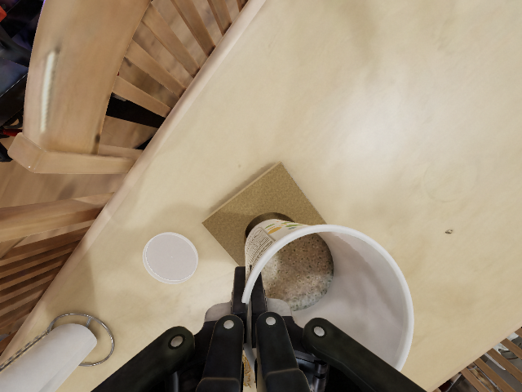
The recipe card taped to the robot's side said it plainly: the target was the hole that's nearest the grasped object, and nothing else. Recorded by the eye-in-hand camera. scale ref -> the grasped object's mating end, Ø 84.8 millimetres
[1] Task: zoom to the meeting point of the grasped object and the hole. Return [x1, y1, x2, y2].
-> [130, 122, 400, 392]
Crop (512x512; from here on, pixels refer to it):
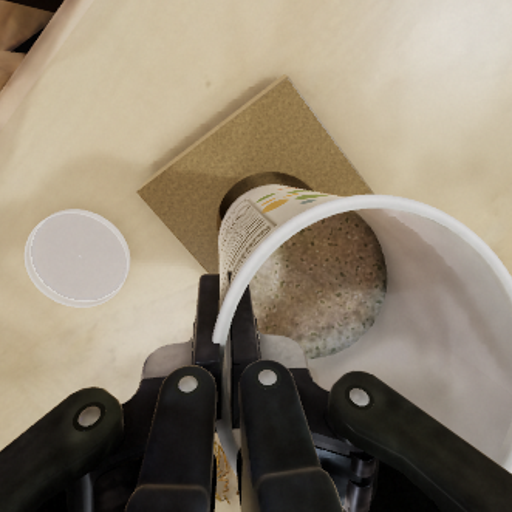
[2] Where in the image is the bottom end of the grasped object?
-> (275, 241)
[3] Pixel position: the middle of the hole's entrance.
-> (271, 224)
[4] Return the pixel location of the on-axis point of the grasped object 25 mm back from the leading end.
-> (281, 248)
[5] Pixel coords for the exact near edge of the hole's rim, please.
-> (263, 171)
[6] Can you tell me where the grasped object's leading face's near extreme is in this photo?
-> (264, 184)
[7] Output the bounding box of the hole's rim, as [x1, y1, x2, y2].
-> [217, 171, 325, 273]
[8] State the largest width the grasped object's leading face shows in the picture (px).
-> 116 px
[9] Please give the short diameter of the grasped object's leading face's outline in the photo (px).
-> 111 px
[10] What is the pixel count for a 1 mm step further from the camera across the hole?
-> 1.1
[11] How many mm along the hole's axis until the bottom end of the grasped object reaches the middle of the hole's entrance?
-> Unclear at this size: roughly 23 to 54 mm. A closer look would help.
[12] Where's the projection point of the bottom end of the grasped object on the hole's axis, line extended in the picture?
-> (273, 240)
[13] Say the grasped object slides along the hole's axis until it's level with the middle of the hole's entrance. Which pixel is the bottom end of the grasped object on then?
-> (272, 225)
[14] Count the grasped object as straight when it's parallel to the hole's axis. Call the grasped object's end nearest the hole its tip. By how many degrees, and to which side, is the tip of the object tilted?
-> 7° to the left
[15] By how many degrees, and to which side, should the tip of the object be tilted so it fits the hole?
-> 7° to the right
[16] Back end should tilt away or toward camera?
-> away
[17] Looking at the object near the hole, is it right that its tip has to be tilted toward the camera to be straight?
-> Yes
